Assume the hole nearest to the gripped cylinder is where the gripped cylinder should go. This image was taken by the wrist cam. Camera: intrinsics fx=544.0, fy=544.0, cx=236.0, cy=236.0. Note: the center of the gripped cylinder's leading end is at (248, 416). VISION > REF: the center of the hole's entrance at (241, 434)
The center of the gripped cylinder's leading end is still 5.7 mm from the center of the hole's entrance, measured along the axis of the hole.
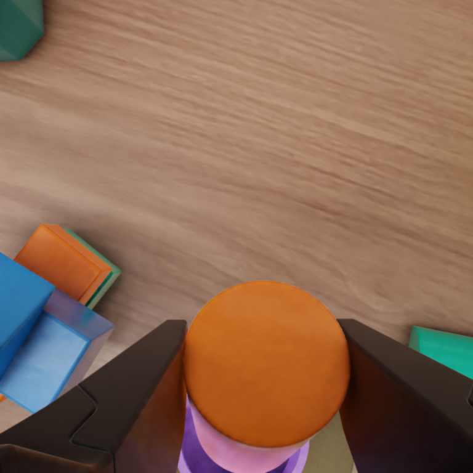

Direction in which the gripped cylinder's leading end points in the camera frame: [-0.03, 0.46, 0.89]
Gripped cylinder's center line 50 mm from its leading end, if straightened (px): (273, 401)
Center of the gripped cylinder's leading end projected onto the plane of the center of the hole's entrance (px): (246, 417)

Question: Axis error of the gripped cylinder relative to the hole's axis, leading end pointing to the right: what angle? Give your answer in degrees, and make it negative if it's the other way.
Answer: 2

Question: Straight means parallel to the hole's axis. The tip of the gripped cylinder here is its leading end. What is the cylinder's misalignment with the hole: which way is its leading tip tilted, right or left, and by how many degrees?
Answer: Right, 2 degrees

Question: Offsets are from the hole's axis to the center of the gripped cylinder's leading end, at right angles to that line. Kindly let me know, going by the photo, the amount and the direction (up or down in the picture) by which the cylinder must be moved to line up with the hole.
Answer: Down, 4.5 mm

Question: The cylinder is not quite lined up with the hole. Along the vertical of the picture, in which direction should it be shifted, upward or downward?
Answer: Downward

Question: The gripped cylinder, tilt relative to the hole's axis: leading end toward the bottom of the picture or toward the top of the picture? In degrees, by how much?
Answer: Down, 6 deg

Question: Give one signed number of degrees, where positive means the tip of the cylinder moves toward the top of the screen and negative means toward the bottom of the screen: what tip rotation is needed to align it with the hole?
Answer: 6
